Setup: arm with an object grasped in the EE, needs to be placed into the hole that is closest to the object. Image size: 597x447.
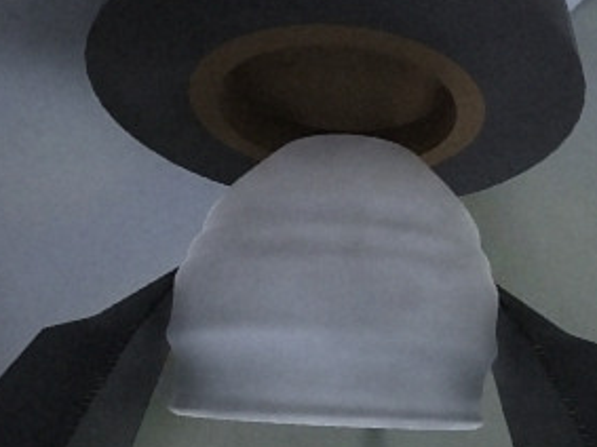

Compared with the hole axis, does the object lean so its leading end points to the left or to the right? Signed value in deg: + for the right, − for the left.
0

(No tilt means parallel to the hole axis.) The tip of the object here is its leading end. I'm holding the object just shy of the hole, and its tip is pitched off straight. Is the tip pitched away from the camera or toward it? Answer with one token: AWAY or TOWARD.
TOWARD

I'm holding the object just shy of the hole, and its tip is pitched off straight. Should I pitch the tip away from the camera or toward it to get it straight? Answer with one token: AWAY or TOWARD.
AWAY
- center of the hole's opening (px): (337, 114)
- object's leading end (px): (349, 158)
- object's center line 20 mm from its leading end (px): (341, 258)
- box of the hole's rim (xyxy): [217, 44, 456, 167]
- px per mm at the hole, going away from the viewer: 2.1
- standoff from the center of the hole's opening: 10 mm
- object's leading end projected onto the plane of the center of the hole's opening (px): (353, 117)
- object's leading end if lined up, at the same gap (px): (333, 155)
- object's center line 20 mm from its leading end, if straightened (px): (341, 255)
